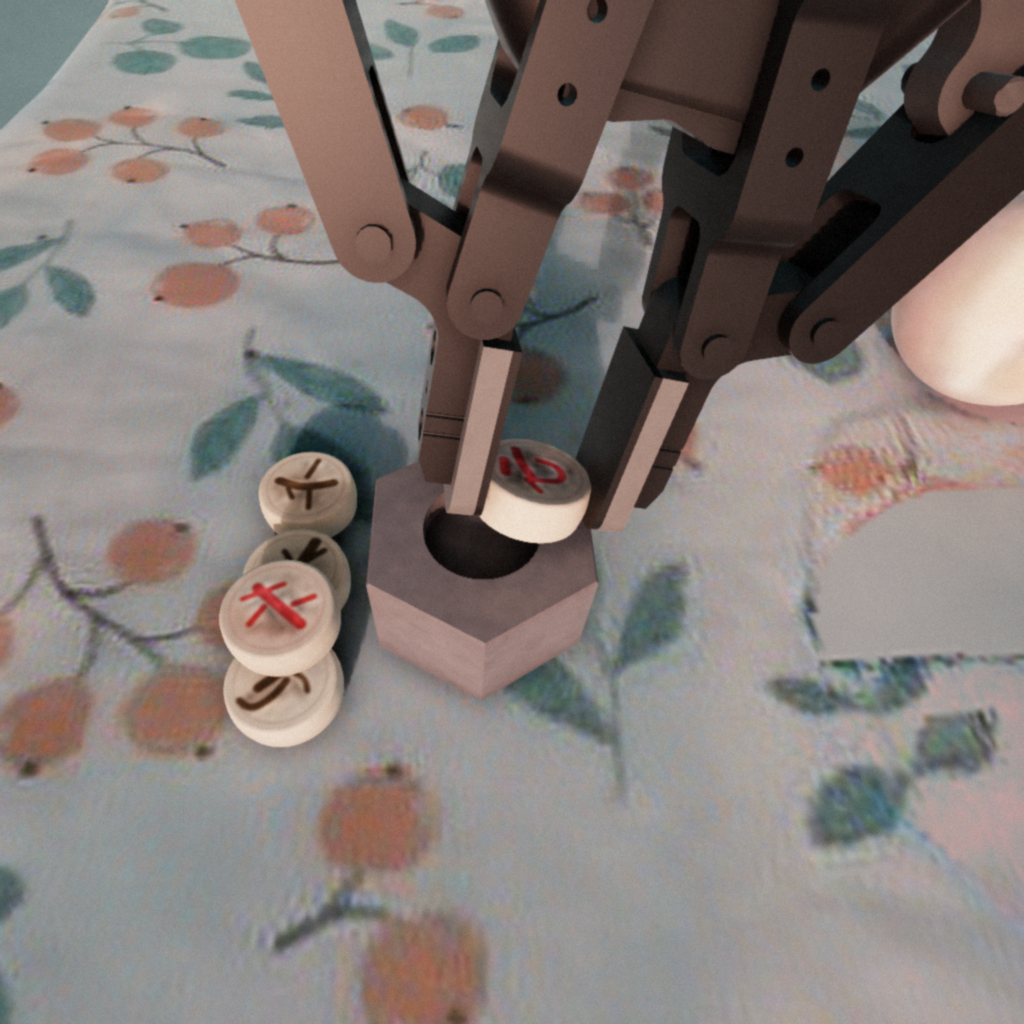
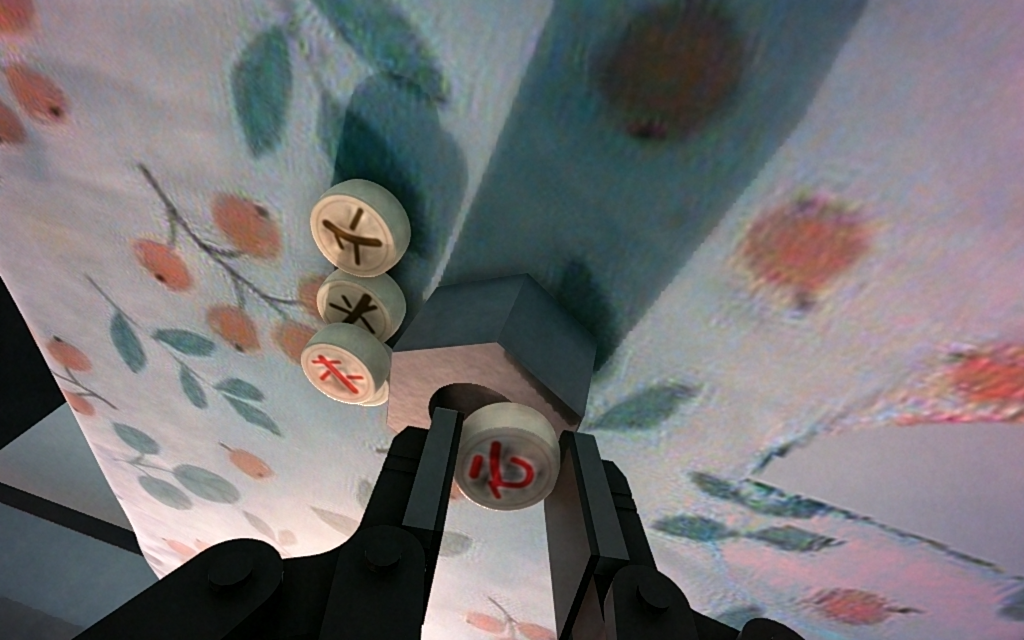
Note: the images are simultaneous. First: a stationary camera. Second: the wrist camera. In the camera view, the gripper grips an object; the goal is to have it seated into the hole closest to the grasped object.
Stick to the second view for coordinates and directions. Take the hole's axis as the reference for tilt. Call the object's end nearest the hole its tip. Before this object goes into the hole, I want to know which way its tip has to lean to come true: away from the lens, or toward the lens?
Toward the lens
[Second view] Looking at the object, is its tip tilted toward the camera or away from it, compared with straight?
away
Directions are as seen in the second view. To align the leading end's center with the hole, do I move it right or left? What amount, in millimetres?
left, 9.0 mm
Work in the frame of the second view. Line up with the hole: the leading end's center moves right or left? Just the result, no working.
left
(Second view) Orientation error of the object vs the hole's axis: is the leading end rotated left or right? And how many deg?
left, 10.3°
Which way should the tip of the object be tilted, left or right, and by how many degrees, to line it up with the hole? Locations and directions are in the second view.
Right, 10.3 degrees
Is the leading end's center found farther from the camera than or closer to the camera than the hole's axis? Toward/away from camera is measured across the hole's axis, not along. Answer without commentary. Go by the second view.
closer
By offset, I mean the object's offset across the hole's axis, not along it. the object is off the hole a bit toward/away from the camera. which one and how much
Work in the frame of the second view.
toward, 2.4 mm
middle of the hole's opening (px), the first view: [482, 527]
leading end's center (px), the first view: [524, 507]
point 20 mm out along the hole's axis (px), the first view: [485, 470]
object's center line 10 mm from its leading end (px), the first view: [536, 470]
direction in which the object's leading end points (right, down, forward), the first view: [-0.24, 0.77, 0.60]
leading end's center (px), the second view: [506, 443]
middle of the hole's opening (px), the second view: [476, 421]
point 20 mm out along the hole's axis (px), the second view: [449, 486]
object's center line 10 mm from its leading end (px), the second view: [506, 471]
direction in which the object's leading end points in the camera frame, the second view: [0.00, -0.40, 0.92]
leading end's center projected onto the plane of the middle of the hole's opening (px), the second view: [511, 428]
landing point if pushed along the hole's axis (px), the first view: [522, 520]
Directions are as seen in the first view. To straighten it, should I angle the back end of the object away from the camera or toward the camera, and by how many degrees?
Toward the camera, 16.7 degrees
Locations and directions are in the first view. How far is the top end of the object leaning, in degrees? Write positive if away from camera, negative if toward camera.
+16.7°
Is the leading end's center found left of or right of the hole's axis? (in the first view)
right
